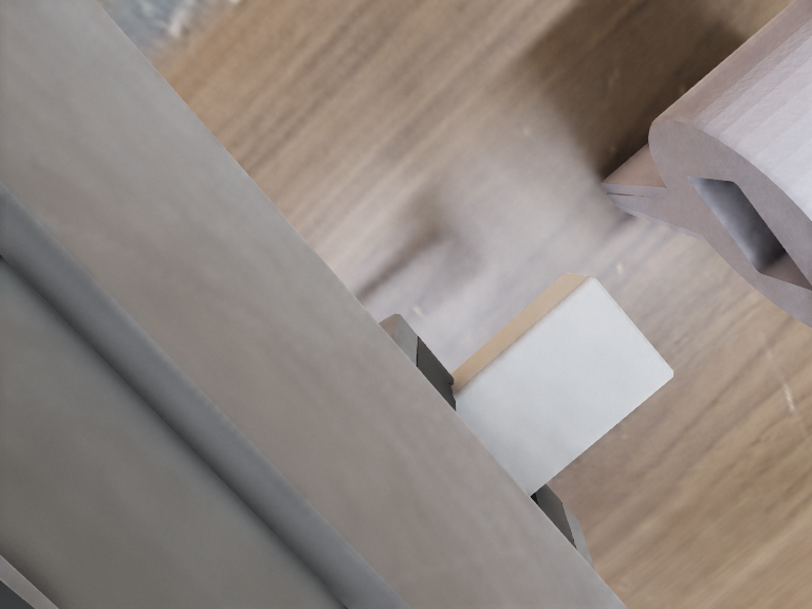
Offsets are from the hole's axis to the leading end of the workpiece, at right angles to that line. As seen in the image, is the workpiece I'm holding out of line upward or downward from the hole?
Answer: upward
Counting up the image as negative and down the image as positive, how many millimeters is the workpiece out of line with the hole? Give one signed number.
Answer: -2 mm
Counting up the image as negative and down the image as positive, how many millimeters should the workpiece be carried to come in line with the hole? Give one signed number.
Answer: +2 mm
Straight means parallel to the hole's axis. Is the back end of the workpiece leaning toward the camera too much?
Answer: Yes
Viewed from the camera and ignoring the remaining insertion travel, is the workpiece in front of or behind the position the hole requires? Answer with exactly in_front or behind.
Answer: in_front
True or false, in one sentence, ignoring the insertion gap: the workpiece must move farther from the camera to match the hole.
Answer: True, it must move farther from the camera.
